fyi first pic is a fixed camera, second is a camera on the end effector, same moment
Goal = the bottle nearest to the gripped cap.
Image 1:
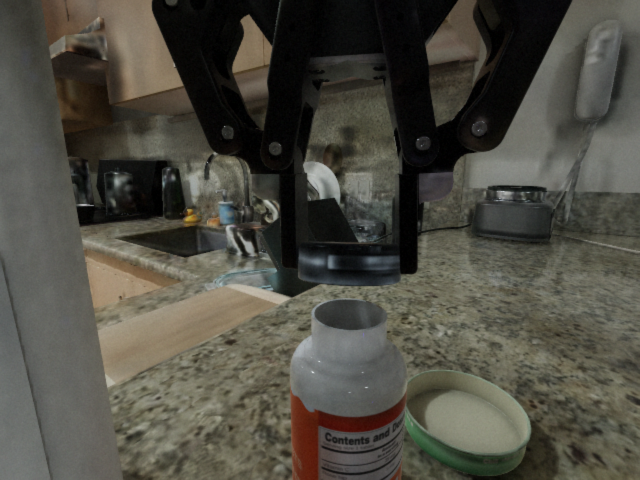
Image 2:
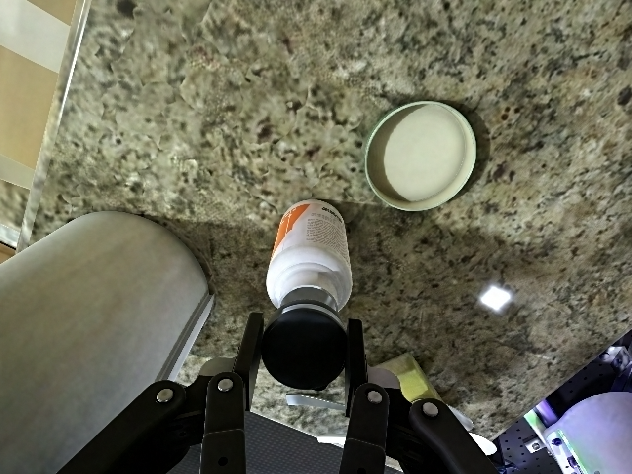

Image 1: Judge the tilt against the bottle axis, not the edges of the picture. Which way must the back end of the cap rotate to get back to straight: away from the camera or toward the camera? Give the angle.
Toward the camera, 12°

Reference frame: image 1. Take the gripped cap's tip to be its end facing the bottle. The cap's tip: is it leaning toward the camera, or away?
toward

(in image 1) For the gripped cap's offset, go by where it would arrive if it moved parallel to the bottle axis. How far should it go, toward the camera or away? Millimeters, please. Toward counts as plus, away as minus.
-3.6 mm

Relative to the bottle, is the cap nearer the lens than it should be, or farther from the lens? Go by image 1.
Nearer
